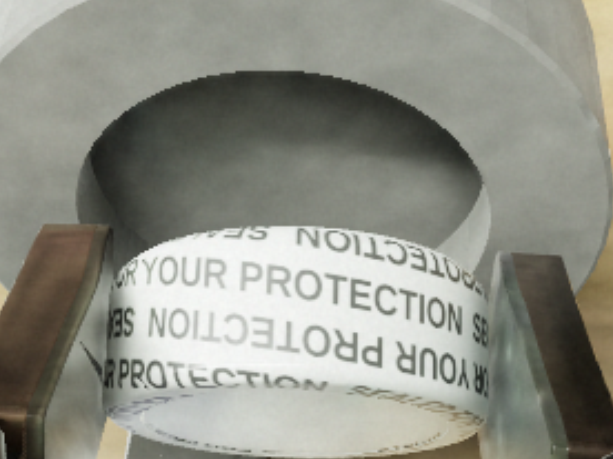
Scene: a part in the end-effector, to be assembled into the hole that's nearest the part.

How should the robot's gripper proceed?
Swing the part's back end 21° toward the camera, pivoting on its leading end. Move the part 0.0023 m left. Then slide it straight in.
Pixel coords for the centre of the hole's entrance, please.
(283, 224)
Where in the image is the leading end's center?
(300, 284)
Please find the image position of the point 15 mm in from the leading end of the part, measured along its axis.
(295, 423)
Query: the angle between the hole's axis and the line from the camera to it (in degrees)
49°
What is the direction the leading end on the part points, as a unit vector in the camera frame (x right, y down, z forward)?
[0.02, -0.95, 0.32]
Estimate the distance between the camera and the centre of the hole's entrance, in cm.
14.8 cm
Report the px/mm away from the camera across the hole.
6.0
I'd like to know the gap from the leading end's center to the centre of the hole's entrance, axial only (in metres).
0.0088 m
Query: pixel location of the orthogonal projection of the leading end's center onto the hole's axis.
(278, 286)
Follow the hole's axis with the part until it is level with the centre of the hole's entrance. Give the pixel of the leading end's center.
(304, 222)
